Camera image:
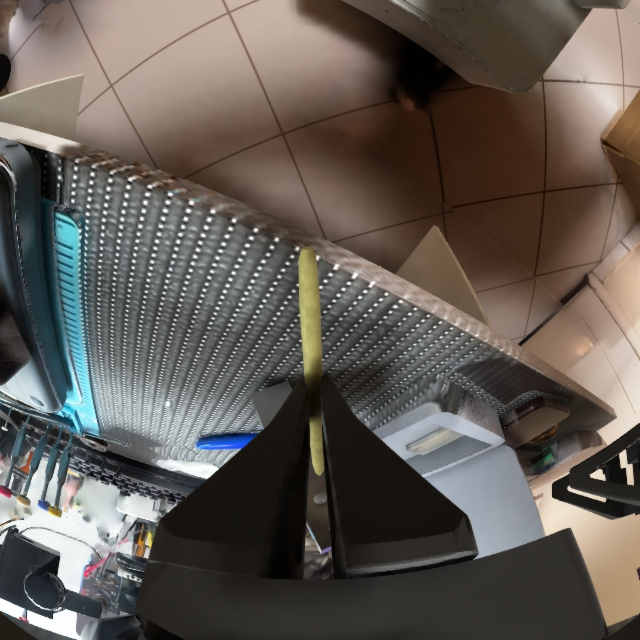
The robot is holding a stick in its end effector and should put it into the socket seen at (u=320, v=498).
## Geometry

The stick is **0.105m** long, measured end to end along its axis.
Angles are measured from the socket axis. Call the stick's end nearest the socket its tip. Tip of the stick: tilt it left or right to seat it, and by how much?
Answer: Left by 1.7°

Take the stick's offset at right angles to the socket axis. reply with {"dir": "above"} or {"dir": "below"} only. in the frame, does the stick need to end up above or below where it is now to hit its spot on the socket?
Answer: {"dir": "below"}

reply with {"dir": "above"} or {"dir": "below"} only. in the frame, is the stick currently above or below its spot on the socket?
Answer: {"dir": "above"}

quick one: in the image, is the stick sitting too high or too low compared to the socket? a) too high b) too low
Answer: a

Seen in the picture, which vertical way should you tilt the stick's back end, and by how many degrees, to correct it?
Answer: Down, 15.5°

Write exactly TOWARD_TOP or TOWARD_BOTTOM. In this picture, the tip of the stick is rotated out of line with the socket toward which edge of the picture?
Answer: TOWARD_BOTTOM
